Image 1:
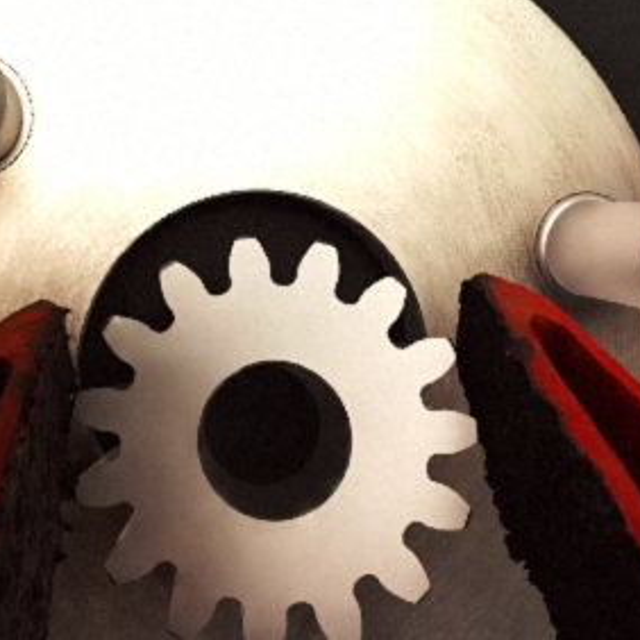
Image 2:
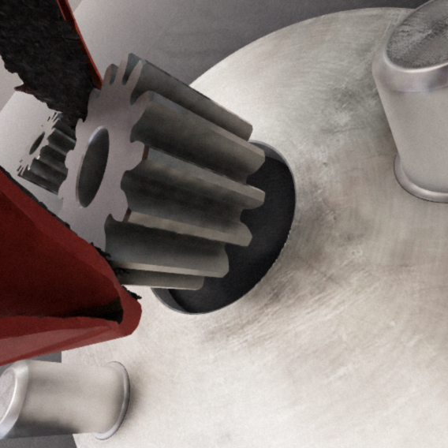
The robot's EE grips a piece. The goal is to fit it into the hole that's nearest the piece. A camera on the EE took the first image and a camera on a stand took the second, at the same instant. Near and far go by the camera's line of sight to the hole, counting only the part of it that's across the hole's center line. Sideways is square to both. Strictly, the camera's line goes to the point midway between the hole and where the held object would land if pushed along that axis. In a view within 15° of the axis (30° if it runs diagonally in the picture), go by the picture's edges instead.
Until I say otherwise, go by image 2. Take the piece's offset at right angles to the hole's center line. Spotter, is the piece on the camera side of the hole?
Yes
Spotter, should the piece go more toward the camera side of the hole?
No
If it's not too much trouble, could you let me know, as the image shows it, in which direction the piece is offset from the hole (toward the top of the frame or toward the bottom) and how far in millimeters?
Toward the top of the frame, 2.6 mm
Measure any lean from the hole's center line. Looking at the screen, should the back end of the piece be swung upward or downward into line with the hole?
upward
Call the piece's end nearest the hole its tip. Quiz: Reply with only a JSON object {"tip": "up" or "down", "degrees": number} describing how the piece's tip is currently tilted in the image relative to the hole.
{"tip": "up", "degrees": 15.0}
